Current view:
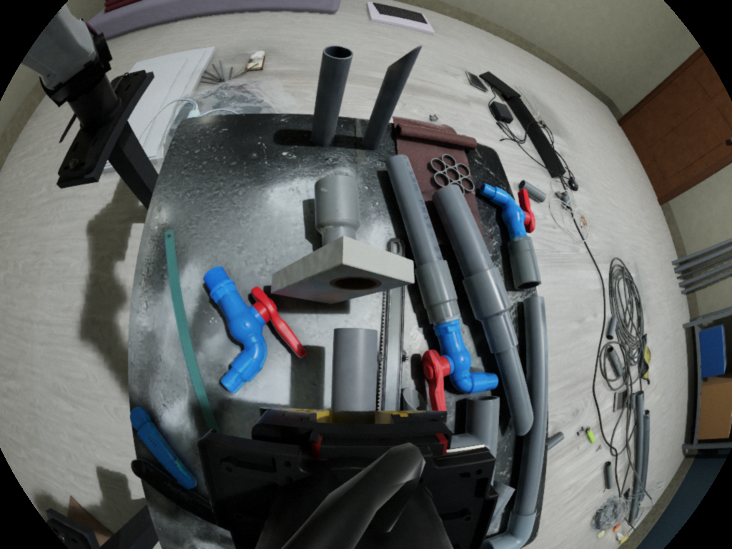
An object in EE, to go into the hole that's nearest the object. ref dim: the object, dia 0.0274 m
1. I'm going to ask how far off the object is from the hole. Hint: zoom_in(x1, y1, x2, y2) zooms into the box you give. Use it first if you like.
zoom_in(260, 220, 500, 460)
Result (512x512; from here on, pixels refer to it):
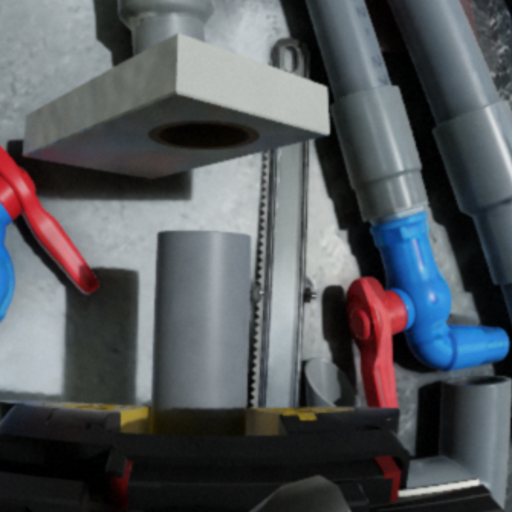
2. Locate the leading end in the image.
x=204, y=234
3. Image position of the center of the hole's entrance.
x=203, y=136
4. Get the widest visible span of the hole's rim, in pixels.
91 px
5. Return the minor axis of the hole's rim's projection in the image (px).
24 px
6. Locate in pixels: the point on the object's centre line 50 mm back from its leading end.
x=198, y=403
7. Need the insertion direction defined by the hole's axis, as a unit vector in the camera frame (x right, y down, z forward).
[0.00, -0.96, 0.29]
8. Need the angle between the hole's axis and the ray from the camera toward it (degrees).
74.9°
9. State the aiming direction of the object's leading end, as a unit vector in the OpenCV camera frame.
[0.03, -0.96, 0.28]
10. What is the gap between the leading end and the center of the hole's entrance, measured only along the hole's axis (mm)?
30.5 mm
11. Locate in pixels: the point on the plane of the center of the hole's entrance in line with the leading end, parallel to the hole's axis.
x=205, y=133
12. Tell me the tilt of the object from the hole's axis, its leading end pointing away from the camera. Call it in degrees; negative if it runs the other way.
-1.2
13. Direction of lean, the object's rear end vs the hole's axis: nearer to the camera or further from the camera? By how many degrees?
Further, 1.2°
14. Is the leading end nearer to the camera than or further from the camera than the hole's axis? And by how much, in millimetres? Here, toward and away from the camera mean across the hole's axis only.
Nearer, 3.3 mm
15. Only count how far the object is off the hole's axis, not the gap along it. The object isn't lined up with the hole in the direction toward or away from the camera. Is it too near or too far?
Too near
